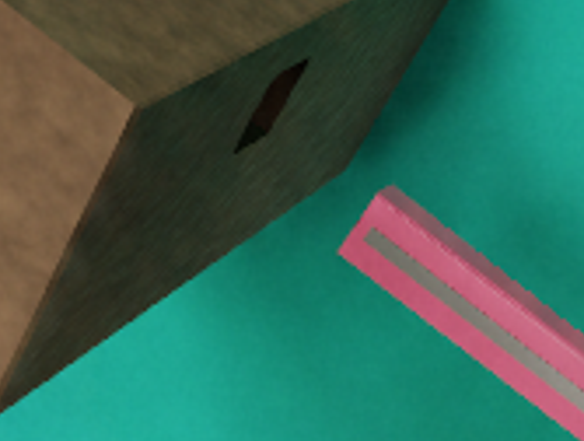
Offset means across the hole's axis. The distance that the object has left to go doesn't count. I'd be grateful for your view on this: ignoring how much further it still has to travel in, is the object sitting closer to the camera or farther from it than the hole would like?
closer
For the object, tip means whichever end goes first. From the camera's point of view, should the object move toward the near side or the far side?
Toward the far side.
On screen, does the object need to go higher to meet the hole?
Yes
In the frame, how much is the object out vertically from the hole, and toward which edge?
3.9 mm, toward the bottom edge
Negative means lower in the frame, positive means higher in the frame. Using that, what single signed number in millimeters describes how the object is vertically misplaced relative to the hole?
-3.9 mm
